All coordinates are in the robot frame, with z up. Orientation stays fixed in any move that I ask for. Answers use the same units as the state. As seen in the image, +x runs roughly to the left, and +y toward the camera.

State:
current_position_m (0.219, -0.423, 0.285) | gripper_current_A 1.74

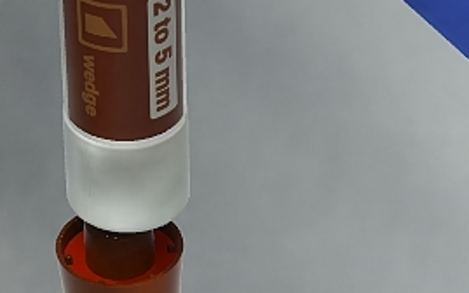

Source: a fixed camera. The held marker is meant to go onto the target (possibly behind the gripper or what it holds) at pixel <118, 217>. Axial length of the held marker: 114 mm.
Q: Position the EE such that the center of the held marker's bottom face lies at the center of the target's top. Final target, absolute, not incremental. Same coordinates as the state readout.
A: (0.221, -0.426, 0.278)
